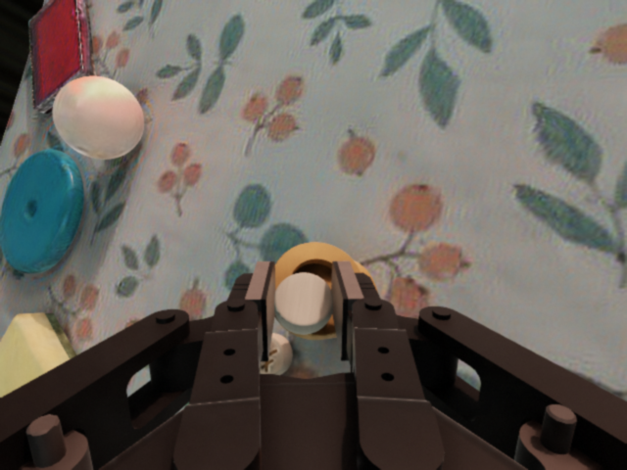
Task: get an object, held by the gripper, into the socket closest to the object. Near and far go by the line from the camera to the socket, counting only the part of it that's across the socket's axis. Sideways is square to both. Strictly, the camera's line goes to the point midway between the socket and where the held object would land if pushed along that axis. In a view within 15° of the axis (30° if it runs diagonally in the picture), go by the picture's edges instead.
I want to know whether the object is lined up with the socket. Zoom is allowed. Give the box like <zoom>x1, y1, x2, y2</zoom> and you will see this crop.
<zoom>220, 220, 410, 410</zoom>
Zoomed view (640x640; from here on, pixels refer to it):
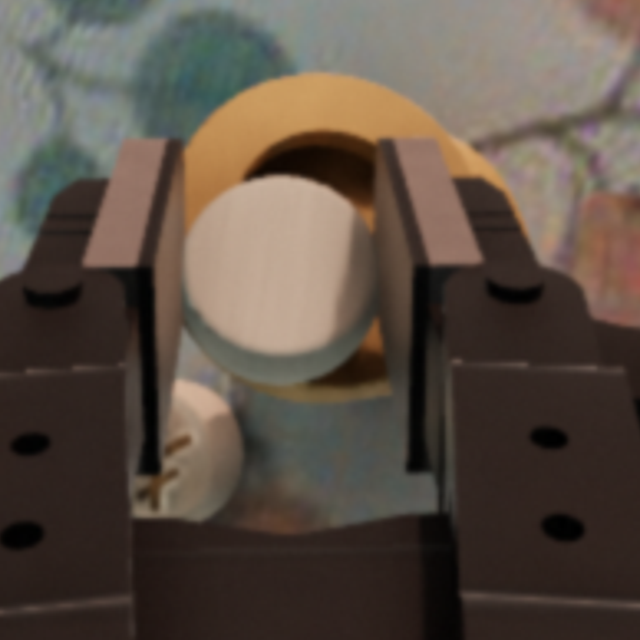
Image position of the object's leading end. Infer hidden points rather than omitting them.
(280, 294)
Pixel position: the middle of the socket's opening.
(329, 222)
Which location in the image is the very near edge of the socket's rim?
(281, 306)
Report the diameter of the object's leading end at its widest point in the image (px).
191 px
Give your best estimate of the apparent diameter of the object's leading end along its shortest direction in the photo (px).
179 px
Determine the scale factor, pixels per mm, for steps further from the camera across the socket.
7.3
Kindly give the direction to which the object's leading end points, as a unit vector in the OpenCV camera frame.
[-0.02, 0.54, 0.84]
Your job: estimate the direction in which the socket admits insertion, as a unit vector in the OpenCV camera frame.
[-0.16, 0.40, 0.90]
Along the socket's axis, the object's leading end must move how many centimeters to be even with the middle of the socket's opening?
0.45 cm
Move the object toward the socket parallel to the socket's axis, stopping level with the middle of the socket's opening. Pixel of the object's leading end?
(275, 303)
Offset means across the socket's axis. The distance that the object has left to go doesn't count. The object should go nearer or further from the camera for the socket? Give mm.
Further, 12.9 mm.
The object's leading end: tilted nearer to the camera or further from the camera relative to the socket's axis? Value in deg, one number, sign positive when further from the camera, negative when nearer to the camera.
-4
